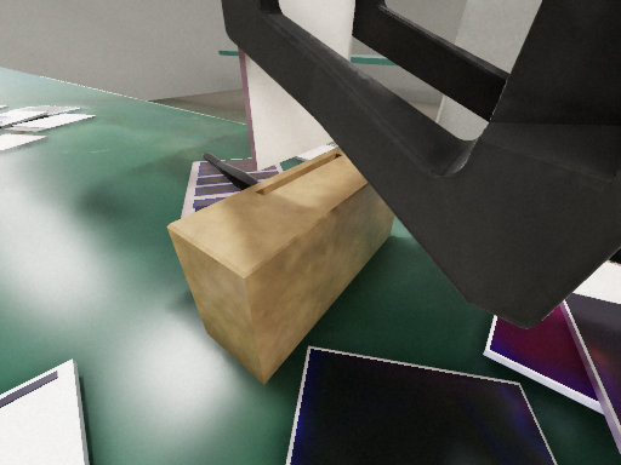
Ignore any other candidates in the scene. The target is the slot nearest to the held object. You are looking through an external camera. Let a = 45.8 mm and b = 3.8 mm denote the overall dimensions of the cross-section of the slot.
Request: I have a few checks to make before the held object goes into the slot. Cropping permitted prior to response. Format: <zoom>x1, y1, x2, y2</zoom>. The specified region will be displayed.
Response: <zoom>80, 0, 390, 310</zoom>
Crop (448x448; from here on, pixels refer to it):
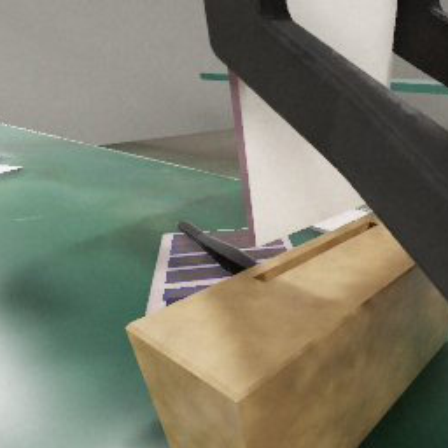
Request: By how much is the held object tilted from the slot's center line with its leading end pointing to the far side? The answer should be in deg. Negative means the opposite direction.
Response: 3
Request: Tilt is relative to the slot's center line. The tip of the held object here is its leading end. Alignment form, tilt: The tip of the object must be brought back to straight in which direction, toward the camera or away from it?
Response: The tip must be brought back 3° toward the camera.
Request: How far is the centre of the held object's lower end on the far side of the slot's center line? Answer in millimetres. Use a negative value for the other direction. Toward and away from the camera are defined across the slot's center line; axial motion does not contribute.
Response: 6.6
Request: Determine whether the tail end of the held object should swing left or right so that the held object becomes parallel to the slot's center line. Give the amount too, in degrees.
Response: Left, 1 deg
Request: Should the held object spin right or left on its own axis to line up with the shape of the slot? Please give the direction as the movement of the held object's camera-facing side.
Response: Right
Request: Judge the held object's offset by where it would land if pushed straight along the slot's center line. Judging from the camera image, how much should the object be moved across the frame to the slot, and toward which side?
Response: 0.8 mm toward the right
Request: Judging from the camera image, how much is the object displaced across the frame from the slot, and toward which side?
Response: 0.8 mm toward the left
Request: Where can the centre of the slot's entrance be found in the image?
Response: (325, 246)
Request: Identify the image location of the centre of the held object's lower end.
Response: (322, 219)
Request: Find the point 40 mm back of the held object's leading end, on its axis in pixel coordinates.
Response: (325, 12)
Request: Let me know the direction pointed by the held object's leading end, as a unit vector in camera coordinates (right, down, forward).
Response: [-0.03, 0.77, 0.63]
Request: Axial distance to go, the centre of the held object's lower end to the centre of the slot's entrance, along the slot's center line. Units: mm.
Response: 4.8 mm
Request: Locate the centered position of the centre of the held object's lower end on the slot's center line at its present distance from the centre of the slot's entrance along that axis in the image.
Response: (325, 228)
